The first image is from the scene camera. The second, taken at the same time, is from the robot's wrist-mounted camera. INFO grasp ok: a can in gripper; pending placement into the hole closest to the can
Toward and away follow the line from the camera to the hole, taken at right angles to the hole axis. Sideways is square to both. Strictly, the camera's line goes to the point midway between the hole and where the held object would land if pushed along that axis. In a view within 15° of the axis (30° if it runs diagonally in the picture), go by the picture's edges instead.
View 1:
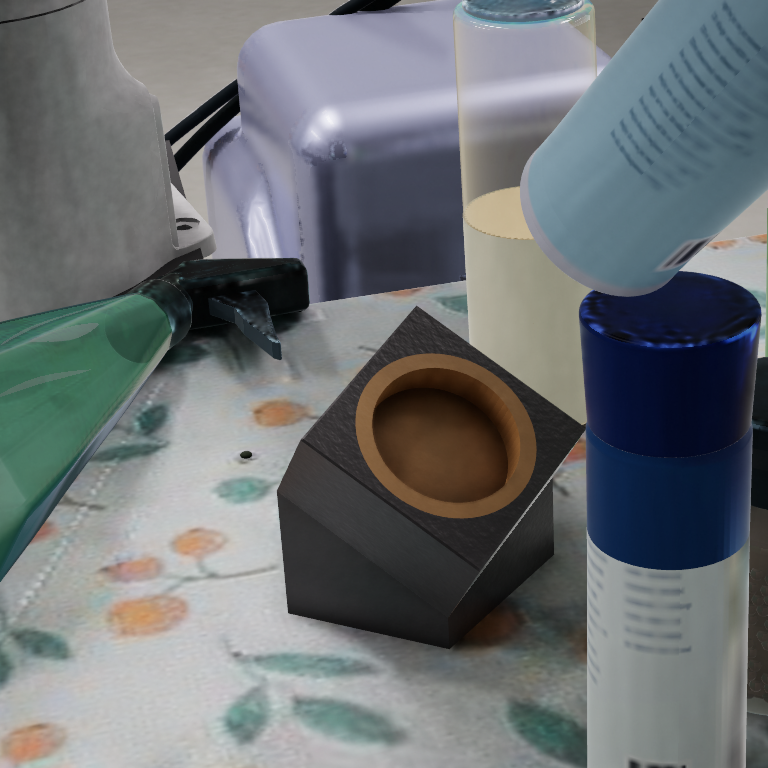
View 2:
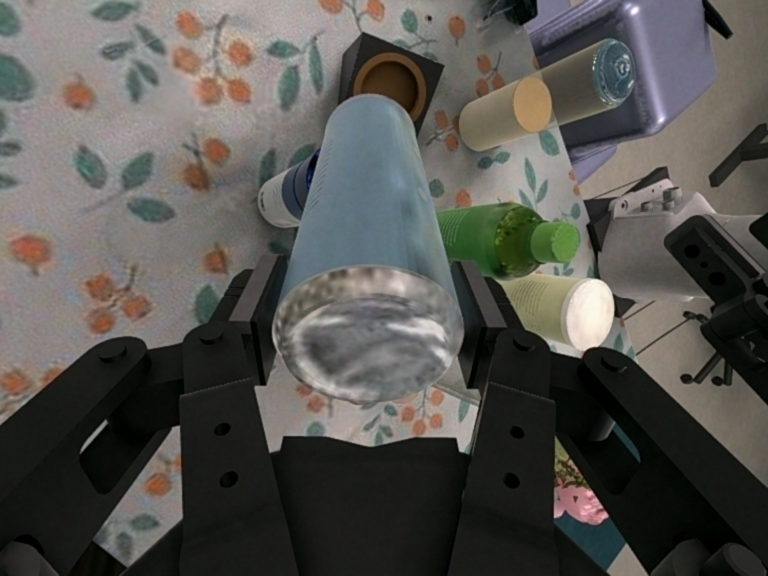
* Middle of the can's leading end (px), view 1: (603, 215)
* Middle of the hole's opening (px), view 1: (446, 434)
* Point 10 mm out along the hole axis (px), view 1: (455, 419)
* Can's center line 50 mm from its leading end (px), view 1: (697, 114)
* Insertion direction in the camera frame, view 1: [-0.26, 0.51, 0.82]
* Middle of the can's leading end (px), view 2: (370, 141)
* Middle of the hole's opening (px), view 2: (389, 94)
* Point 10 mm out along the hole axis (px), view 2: (390, 96)
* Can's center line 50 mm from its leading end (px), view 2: (370, 184)
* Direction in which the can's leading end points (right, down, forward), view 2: [-0.02, -0.67, 0.74]
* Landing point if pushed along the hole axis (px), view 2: (368, 98)
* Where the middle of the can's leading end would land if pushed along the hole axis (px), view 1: (441, 482)

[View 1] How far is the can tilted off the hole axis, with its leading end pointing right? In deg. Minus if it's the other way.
-8.4

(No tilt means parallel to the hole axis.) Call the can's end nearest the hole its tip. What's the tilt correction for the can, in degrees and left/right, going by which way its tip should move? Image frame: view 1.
8.4° right

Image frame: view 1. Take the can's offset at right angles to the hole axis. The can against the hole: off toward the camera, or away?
toward the camera

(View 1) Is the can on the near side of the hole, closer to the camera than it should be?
Yes
